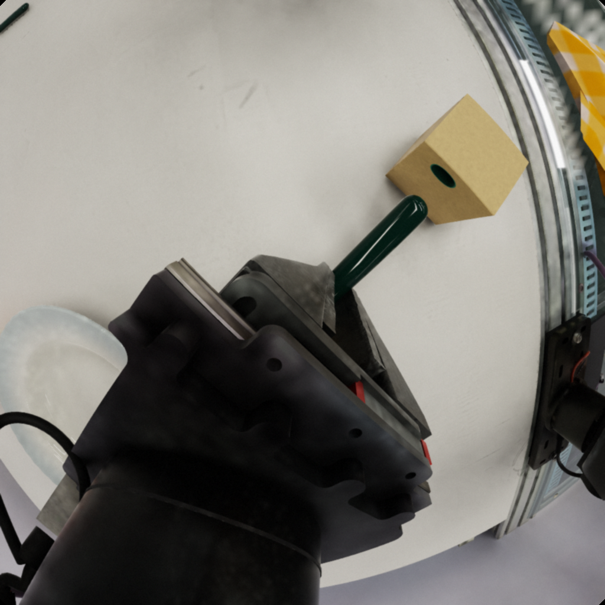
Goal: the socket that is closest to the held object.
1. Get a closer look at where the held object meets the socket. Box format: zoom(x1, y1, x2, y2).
zoom(330, 130, 480, 280)
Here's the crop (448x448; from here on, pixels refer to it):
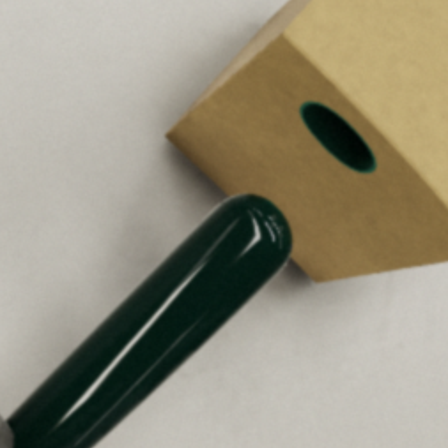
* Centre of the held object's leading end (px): [276, 211]
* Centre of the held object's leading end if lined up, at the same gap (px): [272, 217]

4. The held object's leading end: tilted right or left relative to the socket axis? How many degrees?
Right, 5 deg

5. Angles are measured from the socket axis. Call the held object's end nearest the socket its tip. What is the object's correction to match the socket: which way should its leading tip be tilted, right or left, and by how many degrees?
Left, 5 degrees
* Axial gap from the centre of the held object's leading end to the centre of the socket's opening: 20.0 mm
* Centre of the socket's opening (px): [338, 137]

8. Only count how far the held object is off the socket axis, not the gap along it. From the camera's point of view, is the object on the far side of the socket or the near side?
The near side
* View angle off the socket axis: 60 deg
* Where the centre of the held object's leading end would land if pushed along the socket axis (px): [343, 130]
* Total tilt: 5 deg
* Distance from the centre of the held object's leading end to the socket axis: 3.0 mm
